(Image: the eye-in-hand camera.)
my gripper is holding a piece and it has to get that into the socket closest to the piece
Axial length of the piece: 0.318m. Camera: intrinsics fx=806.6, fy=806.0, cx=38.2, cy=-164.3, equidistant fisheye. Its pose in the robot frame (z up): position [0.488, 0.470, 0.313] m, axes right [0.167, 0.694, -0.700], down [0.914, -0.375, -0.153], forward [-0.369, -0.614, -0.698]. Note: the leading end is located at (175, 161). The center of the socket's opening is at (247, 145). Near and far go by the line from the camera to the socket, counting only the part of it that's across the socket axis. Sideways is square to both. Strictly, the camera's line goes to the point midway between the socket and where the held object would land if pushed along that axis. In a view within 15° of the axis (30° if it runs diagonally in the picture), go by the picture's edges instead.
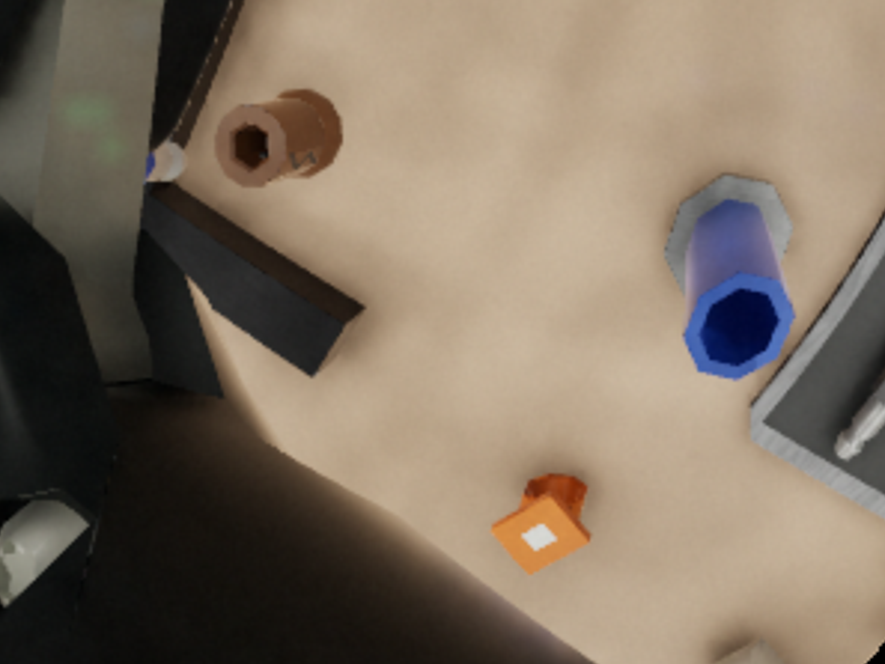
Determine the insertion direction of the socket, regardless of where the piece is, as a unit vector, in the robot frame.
[0.00, 0.00, -1.00]

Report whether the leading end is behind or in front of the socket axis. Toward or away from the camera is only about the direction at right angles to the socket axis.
behind

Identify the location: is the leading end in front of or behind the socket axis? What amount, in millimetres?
behind, 3.8 mm

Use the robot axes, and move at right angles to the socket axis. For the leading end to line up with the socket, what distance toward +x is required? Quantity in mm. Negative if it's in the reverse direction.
1.4

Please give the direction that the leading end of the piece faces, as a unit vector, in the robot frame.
[0.17, -0.09, -0.98]

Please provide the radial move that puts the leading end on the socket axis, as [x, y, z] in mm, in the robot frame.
[1.4, 4.0, 0.0]

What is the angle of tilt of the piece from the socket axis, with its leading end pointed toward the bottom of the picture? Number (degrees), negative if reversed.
9.2

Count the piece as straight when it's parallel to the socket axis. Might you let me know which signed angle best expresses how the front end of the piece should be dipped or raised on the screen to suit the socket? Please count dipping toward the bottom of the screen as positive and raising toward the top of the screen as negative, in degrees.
-9.2°
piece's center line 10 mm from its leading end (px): (157, 160)
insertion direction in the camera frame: [0.70, 0.15, 0.70]
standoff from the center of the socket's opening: 36.0 mm
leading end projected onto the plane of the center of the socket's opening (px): (236, 143)
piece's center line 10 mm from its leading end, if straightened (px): (156, 166)
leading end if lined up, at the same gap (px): (187, 164)
